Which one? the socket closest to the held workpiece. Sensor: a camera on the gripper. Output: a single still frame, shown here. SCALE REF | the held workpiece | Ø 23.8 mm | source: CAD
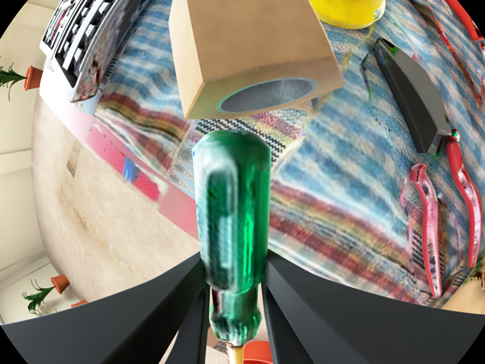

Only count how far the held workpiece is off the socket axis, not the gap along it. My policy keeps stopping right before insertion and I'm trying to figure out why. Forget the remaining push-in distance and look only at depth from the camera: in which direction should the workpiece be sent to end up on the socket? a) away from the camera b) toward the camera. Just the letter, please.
b
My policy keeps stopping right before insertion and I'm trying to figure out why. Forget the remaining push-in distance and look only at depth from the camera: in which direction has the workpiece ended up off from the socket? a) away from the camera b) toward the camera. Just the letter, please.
a
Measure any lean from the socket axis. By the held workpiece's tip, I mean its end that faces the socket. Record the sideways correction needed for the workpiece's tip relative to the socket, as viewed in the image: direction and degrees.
Left, 13°
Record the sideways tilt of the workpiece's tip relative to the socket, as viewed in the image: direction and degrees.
Right, 13°
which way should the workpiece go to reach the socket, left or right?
right
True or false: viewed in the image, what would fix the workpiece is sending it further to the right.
True
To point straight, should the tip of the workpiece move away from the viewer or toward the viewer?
toward
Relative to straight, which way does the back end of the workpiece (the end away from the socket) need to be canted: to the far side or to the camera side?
Far side
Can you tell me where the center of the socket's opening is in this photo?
(267, 97)
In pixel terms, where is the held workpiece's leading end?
(231, 132)
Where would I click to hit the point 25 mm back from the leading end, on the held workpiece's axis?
(231, 213)
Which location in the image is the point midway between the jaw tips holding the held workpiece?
(234, 263)
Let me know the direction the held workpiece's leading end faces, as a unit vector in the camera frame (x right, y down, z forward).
[0.00, -0.99, -0.12]
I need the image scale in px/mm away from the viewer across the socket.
0.9
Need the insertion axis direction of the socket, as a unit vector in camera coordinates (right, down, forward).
[-0.23, -0.96, -0.14]
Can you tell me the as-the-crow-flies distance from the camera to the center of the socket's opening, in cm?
5.8 cm
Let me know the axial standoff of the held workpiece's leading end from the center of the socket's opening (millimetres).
7
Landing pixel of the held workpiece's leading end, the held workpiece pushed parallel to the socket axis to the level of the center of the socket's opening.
(226, 110)
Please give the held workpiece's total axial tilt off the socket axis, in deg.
13
